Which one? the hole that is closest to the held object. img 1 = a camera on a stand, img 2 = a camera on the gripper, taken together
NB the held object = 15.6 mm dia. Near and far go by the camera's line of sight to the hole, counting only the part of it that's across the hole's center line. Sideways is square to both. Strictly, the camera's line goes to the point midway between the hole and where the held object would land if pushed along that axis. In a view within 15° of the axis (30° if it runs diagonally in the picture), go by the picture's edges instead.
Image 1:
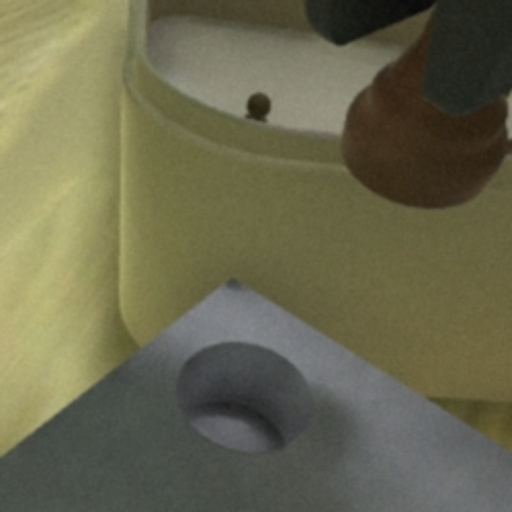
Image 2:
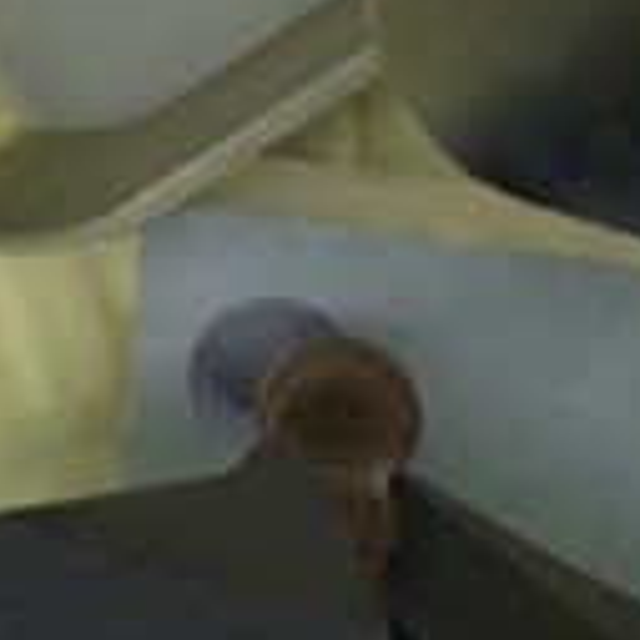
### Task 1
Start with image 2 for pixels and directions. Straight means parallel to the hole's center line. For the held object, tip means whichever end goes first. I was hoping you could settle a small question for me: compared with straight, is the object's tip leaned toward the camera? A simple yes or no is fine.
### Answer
Yes
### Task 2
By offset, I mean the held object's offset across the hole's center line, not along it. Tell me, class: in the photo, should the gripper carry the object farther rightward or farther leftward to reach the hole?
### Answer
It should carry it farther leftward.
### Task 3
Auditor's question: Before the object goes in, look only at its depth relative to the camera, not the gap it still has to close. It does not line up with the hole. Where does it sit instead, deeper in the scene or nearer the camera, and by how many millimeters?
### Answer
Nearer the camera, 9.4 mm
